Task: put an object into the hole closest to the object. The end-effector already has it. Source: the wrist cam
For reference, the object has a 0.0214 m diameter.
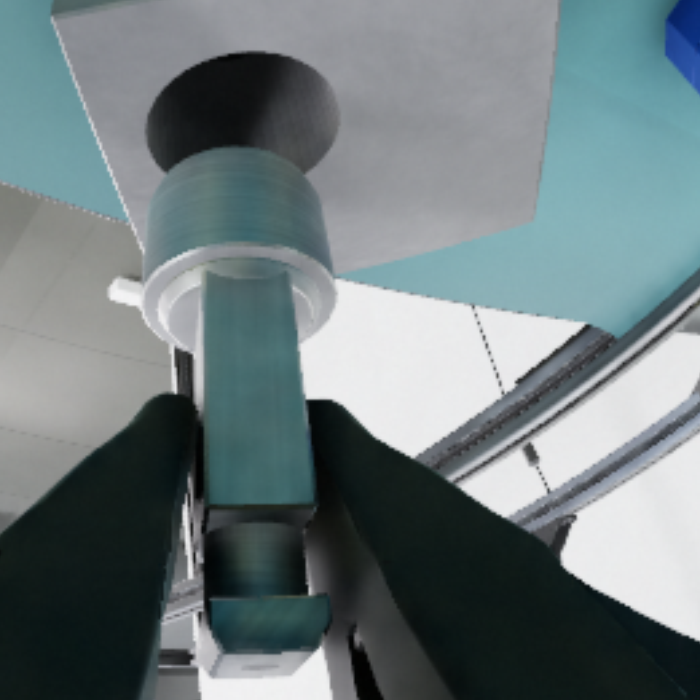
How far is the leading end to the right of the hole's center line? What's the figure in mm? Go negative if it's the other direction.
-2.9
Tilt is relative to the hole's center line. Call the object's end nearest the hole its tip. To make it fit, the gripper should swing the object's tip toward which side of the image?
Left
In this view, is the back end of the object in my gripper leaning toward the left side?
Yes
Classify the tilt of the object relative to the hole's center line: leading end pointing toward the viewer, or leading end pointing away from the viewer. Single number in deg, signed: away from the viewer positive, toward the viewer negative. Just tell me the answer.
4
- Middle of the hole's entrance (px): (244, 130)
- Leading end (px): (233, 204)
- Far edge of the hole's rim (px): (254, 194)
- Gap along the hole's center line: 13.0 mm
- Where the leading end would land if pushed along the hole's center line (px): (223, 134)
